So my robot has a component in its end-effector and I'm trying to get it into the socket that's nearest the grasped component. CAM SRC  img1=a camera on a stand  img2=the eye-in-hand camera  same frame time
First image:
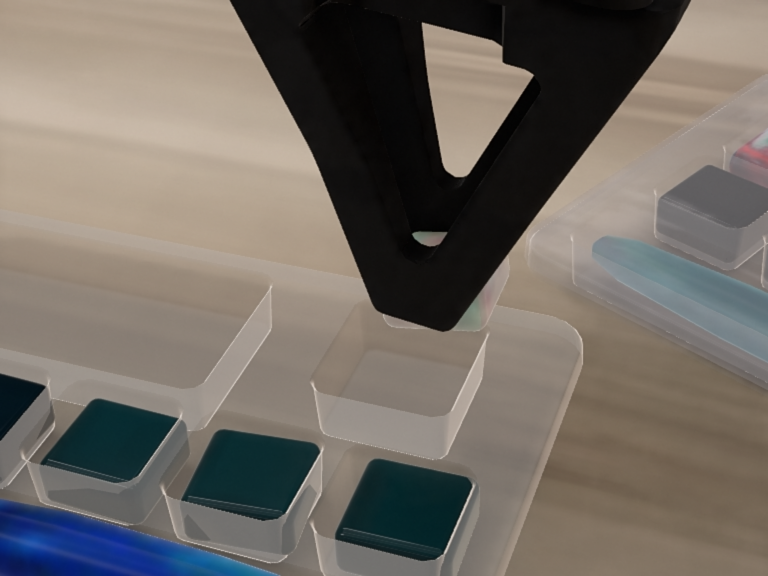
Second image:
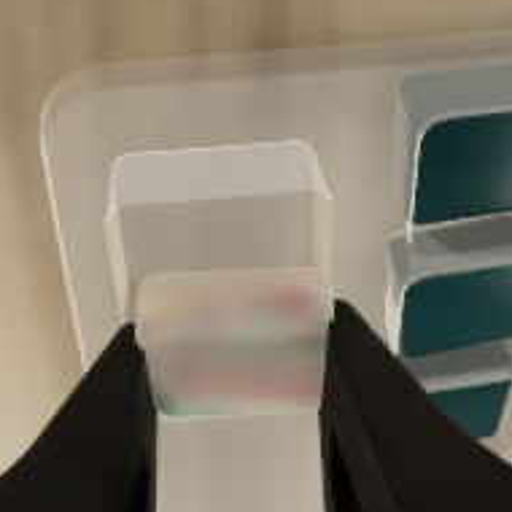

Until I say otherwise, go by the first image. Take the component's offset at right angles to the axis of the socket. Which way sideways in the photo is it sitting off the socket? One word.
right
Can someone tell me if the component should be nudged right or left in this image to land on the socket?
It should be nudged left.
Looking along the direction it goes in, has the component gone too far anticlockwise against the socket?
Yes
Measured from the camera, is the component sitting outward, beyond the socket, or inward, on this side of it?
Inward
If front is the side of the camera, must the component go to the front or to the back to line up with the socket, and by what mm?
To the back, 4 mm.
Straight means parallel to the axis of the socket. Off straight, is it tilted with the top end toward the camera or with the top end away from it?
Top away
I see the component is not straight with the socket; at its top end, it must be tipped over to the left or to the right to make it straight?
It must be tipped to the right.
